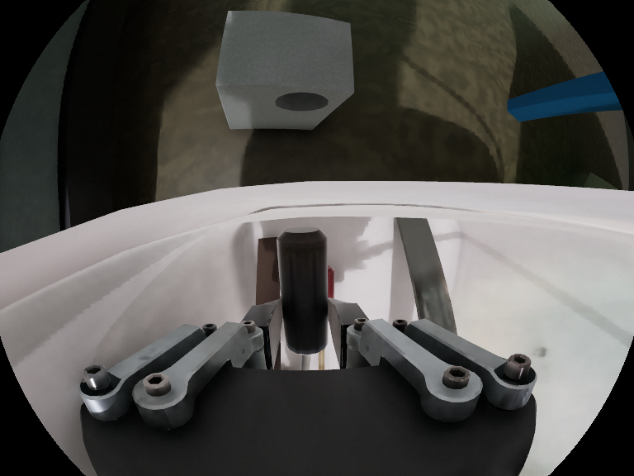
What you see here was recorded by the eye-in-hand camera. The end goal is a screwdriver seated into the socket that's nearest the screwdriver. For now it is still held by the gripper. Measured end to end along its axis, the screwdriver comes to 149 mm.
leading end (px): (302, 229)
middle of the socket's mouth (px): (301, 102)
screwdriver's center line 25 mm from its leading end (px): (303, 273)
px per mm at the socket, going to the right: 1.9
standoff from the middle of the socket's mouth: 68.9 mm
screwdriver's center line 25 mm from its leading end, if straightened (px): (302, 272)
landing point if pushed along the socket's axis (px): (301, 103)
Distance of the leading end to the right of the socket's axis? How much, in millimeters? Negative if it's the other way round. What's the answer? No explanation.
0.2
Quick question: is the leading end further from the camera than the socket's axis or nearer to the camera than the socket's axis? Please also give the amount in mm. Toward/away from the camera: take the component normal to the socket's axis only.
1.7 mm further
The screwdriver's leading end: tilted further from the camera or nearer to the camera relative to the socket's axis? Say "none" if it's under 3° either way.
none
